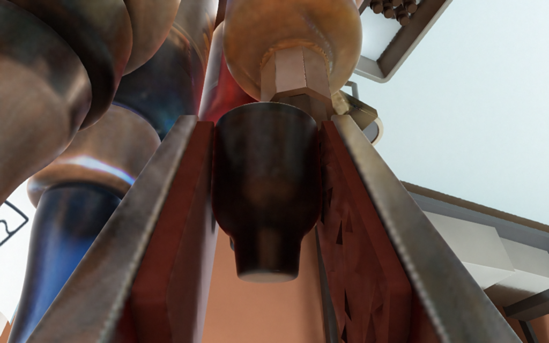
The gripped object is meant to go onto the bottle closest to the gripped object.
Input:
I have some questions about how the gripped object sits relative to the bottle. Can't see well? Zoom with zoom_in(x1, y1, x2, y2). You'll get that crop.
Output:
zoom_in(110, 50, 380, 320)
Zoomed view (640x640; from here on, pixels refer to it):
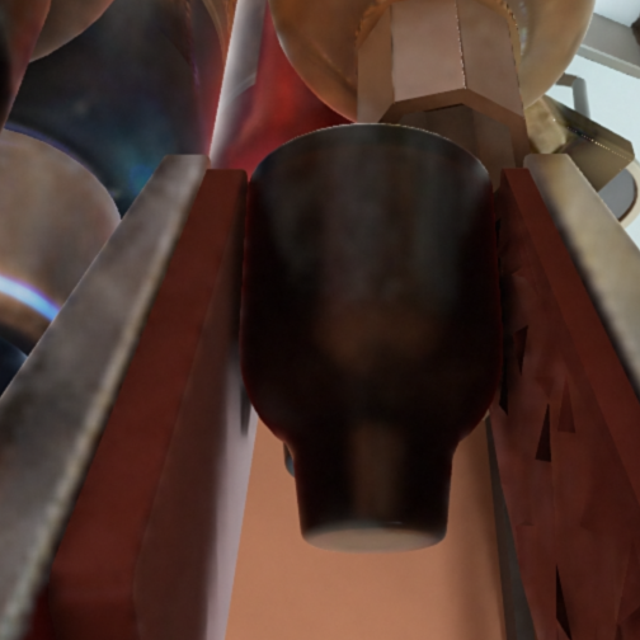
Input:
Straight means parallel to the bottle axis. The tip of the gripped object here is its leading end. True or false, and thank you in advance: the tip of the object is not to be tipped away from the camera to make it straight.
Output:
False
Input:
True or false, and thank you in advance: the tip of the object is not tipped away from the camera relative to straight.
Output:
True
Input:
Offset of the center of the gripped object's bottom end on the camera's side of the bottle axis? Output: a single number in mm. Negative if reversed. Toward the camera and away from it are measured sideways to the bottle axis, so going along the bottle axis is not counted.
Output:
+1
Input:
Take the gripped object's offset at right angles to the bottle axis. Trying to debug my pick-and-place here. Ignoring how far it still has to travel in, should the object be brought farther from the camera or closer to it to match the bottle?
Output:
Farther
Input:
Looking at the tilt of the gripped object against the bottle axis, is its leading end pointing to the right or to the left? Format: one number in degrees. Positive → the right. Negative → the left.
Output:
+0.6
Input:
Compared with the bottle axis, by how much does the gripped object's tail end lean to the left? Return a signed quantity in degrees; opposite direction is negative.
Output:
+0.6
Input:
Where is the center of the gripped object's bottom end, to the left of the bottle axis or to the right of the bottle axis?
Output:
Left
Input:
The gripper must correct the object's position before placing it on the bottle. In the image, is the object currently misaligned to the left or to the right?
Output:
To the left
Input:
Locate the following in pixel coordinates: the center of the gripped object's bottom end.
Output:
x=370, y=195
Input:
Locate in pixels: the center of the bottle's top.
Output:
x=445, y=161
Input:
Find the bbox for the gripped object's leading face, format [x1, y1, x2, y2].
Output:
[247, 119, 492, 254]
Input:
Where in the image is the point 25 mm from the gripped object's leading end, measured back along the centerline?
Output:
x=372, y=509
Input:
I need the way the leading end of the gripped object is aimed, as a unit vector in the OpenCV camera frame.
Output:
[-0.01, -0.89, 0.45]
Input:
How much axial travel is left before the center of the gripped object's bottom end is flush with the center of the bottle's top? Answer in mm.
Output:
5 mm
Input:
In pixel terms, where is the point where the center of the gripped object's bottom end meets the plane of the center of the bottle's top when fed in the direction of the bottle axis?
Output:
x=370, y=156
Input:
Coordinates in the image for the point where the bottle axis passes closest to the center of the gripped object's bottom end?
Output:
x=449, y=199
